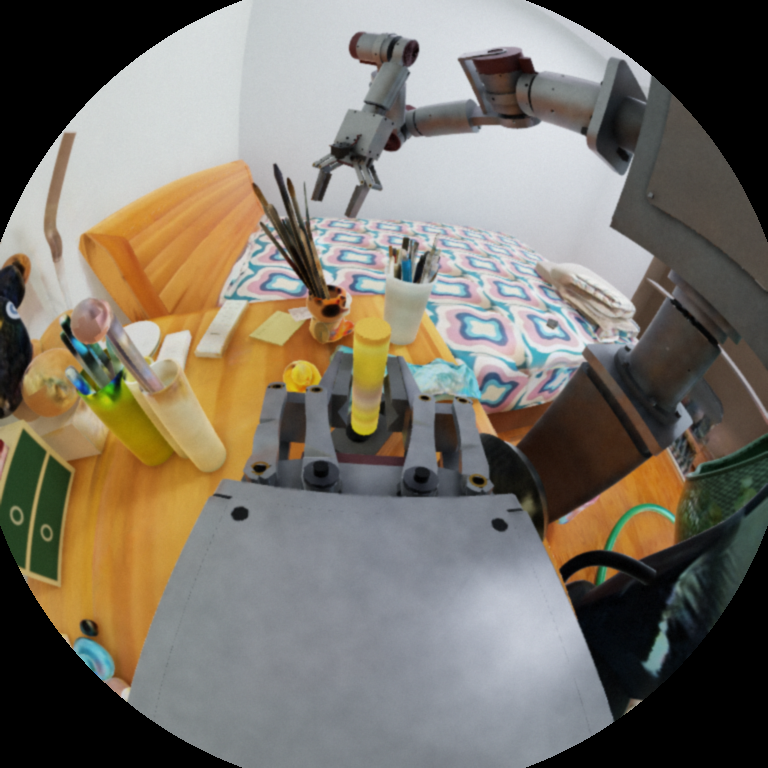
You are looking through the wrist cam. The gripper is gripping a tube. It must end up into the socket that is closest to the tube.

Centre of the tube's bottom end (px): (364, 424)
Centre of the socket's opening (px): (358, 431)
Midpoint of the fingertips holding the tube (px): (369, 368)
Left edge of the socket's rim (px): (345, 430)
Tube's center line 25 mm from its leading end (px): (365, 407)
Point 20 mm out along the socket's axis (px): (360, 418)
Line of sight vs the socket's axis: 33 degrees
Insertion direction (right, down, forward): [-0.13, 0.67, 0.73]
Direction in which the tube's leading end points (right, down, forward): [-0.10, 0.66, 0.74]
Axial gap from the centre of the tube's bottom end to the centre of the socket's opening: 7.9 mm
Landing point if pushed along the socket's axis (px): (363, 429)
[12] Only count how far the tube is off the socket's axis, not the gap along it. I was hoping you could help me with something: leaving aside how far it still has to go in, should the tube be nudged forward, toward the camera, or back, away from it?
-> forward
